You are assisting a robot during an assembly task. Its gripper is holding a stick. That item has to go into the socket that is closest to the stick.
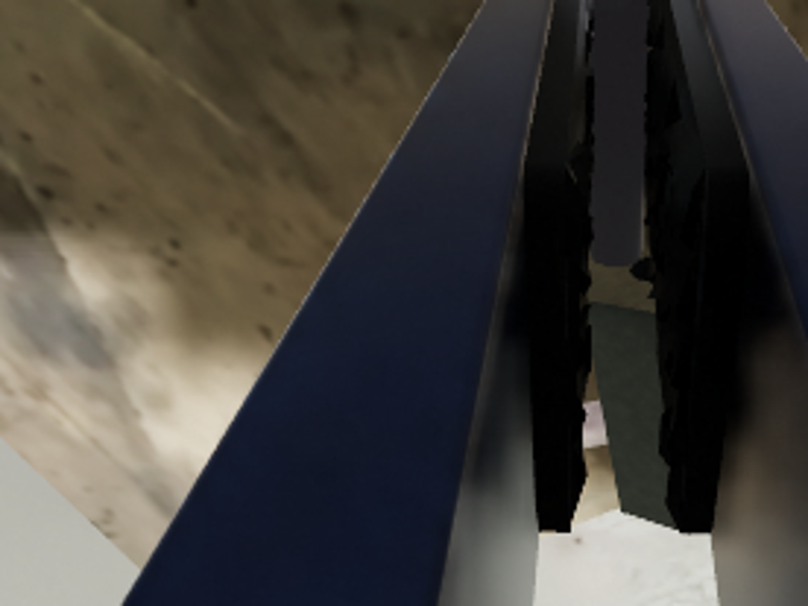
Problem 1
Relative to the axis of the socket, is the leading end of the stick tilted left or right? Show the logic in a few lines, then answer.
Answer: Leading end at (615, 254)
20 mm back along its center line: (618, 83)
If it were straight, that would be at (588, 85)
The difference has a component of 30.0 px right
At about 9.77 px/mm, that's 30.0 / 9.77 = 3.1 mm
Its rear end leans asin(3.1 / 20) = 9° that way, so its leading end points left
Answer: left

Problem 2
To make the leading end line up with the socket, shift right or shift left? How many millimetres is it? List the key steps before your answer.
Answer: Leading end at (615, 254), socket at (655, 267)
Gap along the axis ≈ 6.6 mm
Pushed straight in, it lands at (623, 303)
Its miss has a component of 36.6 px left
Scale that way ≈ 8.3 px/mm
Offset = 36.6 / 8.3 = 4.4 mm
Answer: 4.4 mm right

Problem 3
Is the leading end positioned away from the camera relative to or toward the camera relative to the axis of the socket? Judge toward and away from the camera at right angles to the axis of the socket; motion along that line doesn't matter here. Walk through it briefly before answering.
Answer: Leading end at (615, 254), socket at (655, 267)
Gap along the axis ≈ 6.6 mm
Pushed straight in, it lands at (623, 303)
Its miss has a component of 30.6 px toward the camera
Scale that way ≈ 4.28 px/mm
Offset = 30.6 / 4.28 = 7.1 mm
Answer: toward

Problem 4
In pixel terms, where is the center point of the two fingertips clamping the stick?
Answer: (618, 62)

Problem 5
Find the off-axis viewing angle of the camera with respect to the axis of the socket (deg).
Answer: 60

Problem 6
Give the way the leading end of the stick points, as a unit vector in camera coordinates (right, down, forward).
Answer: [-0.01, 0.88, 0.47]
